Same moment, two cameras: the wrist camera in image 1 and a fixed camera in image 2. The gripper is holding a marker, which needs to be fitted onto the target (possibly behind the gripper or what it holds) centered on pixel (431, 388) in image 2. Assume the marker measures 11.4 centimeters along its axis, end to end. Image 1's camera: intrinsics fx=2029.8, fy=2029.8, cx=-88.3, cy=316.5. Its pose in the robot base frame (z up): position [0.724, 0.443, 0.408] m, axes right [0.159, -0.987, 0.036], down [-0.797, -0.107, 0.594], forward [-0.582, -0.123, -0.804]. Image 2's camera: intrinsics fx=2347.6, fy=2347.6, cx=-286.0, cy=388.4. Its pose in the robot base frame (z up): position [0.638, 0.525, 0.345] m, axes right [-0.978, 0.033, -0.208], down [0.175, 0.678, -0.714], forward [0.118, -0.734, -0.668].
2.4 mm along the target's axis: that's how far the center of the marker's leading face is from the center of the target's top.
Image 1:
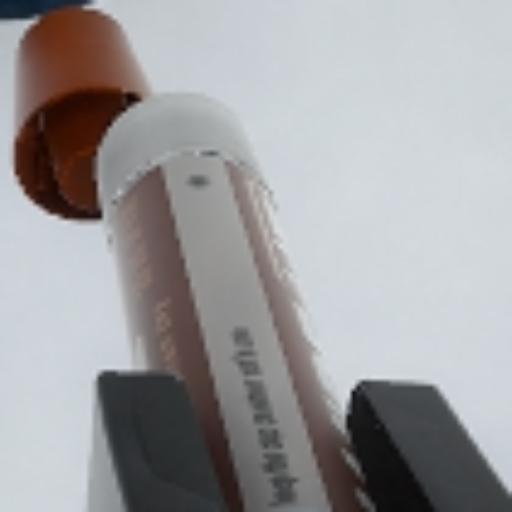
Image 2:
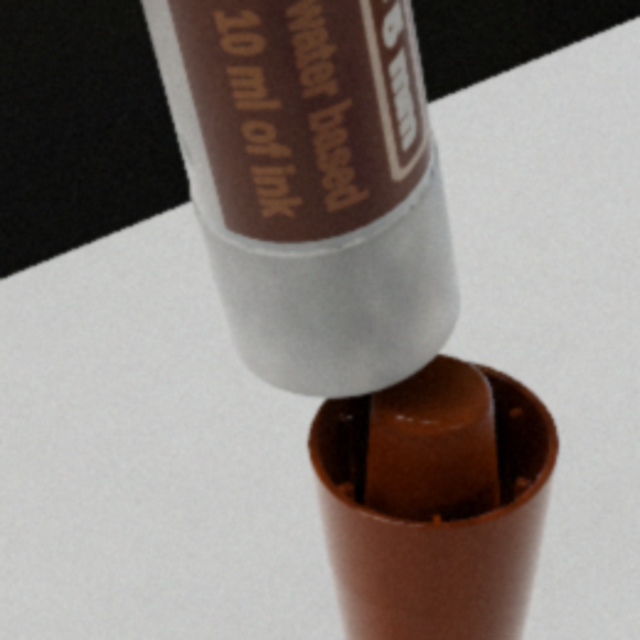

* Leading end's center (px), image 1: (175, 164)
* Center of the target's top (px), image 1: (98, 182)
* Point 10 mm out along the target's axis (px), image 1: (108, 231)
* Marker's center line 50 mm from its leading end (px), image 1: (234, 394)
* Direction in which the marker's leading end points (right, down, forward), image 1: [0.01, -0.48, 0.88]
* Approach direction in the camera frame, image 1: [-0.04, -0.59, 0.80]
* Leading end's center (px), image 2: (342, 312)
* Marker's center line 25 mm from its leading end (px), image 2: (292, 77)
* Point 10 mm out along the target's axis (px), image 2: (430, 290)
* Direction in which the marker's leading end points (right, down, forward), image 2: [0.33, 0.64, 0.69]
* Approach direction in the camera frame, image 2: [0.21, 0.71, 0.67]
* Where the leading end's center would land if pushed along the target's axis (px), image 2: (343, 334)
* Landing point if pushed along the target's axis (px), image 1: (172, 153)
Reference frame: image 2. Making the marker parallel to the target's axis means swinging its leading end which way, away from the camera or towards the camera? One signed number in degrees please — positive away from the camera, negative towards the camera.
-5
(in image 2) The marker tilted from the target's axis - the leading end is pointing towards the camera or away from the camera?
Away
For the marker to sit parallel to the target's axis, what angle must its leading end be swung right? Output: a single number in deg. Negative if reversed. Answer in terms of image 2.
-6
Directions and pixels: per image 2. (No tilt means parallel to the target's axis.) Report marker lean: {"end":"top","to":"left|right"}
{"end":"top","to":"left"}
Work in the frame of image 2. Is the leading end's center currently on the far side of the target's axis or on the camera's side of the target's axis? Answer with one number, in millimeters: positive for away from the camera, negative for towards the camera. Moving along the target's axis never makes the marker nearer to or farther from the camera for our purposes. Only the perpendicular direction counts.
6.2
